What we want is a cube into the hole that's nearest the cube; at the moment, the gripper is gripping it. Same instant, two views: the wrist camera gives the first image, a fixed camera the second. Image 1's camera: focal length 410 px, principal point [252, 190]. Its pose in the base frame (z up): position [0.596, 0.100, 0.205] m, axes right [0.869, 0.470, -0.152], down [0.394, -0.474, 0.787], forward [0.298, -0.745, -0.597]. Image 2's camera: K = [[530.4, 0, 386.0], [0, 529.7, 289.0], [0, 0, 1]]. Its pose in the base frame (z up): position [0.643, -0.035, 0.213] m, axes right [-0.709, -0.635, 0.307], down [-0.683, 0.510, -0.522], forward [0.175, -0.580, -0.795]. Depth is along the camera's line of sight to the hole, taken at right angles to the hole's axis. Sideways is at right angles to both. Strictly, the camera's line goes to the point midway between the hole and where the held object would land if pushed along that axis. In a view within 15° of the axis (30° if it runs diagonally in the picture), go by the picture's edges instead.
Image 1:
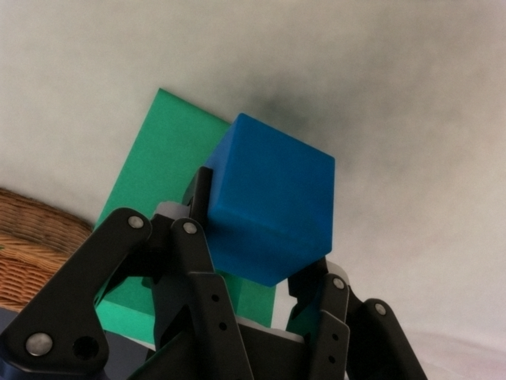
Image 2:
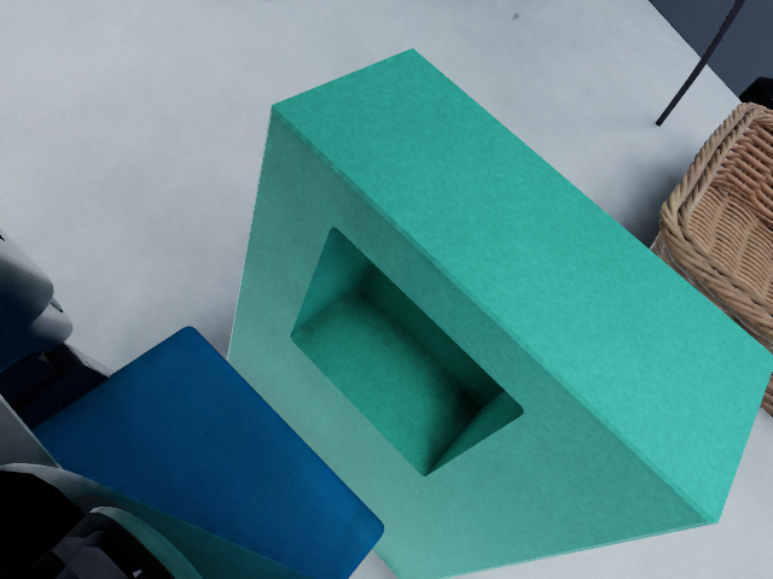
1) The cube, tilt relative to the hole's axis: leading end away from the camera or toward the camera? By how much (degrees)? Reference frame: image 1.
1 deg away
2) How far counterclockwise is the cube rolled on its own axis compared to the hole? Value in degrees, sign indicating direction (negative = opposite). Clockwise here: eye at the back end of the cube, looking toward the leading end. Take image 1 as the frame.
1
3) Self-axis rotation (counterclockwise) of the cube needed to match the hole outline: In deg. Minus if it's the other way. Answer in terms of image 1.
-1
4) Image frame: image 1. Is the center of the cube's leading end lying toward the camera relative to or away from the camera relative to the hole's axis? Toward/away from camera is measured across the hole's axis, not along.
away
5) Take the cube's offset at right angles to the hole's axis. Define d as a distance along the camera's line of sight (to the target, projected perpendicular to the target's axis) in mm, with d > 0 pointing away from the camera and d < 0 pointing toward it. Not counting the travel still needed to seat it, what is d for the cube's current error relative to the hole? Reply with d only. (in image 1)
5.8
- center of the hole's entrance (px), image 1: [201, 256]
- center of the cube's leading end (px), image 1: [233, 227]
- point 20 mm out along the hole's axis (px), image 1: [216, 243]
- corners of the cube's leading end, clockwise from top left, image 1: [199, 169], [281, 204], [271, 289], [174, 255]
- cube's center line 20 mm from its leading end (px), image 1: [252, 209]
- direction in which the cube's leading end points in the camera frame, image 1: [-0.46, 0.47, 0.76]
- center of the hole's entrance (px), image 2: [384, 367]
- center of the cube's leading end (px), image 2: [267, 459]
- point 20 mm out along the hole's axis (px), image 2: [324, 423]
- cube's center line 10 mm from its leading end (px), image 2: [229, 494]
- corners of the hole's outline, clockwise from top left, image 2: [332, 223], [527, 411], [423, 477], [289, 338]
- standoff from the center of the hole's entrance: 32.3 mm
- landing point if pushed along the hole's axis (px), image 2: [369, 367]
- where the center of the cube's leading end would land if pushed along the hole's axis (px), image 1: [208, 250]
